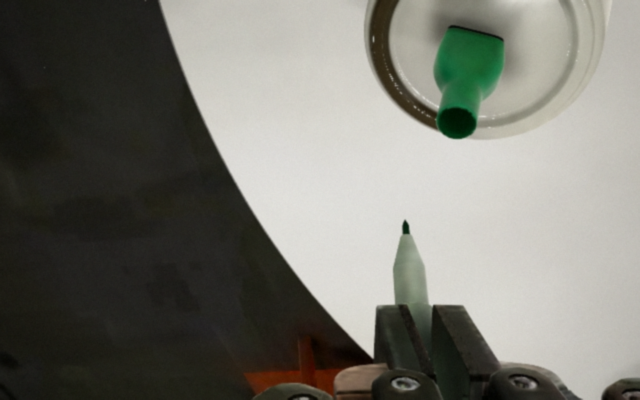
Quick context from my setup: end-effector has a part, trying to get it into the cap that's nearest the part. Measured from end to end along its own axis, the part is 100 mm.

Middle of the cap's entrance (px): x=456, y=122
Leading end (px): x=404, y=218
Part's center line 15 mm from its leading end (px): x=409, y=271
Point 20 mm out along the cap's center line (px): x=447, y=166
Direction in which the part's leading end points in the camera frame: [-0.02, -0.89, 0.45]
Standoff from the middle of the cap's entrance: 18.1 mm
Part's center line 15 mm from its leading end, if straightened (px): x=394, y=256
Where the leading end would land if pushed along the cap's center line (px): x=415, y=178
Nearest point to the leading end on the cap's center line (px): x=448, y=162

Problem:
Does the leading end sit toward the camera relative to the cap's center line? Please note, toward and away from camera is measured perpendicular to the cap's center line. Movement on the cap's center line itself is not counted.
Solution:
No

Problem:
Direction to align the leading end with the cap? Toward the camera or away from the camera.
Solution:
Toward

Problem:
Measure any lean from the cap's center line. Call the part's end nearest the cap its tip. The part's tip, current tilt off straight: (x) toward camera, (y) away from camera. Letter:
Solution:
x

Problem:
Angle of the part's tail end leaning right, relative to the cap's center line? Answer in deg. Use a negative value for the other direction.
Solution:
+16.8

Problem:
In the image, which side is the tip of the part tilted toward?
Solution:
Left
